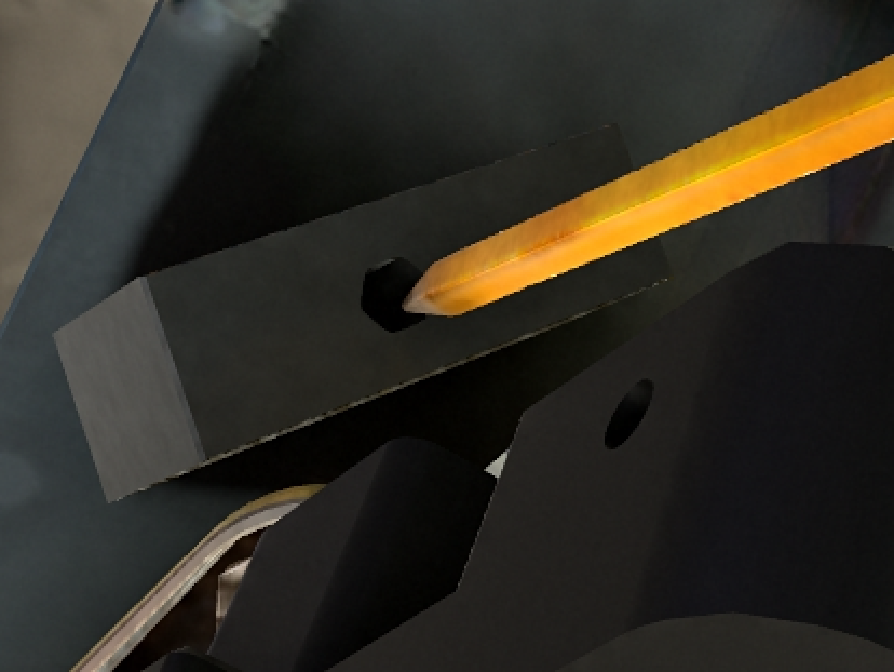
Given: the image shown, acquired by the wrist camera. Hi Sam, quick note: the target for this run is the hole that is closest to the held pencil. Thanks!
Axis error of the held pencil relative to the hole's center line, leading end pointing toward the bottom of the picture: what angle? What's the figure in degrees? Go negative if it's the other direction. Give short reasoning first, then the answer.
Leading end at (403, 306)
50 mm back along its center line: (574, 234)
If it were straight, that would be at (574, 223)
The difference has a component of 10.0 px toward the bottom of the picture
At about 8.57 px/mm, that's 10.0 / 8.57 = 1.2 mm
Its back end leans asin(1.2 / 50) = 1° that way, so its leading end points toward the top of the picture
So: -1

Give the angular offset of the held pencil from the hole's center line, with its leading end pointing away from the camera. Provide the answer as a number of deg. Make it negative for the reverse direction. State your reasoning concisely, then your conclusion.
If it were straight, the held pencil would be seen about 25° from end-on
It's seen about 24° from end-on
Its back end leans 25 - 24 = 1° nearer to the camera, so its leading end points further from the camera
So: 1

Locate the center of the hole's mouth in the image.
(396, 294)

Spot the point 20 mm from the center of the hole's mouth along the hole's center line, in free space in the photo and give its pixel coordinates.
(458, 263)

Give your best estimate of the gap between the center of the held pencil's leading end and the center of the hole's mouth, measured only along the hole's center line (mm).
1.8 mm

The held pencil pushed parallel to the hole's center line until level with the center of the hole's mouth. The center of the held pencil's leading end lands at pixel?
(398, 309)
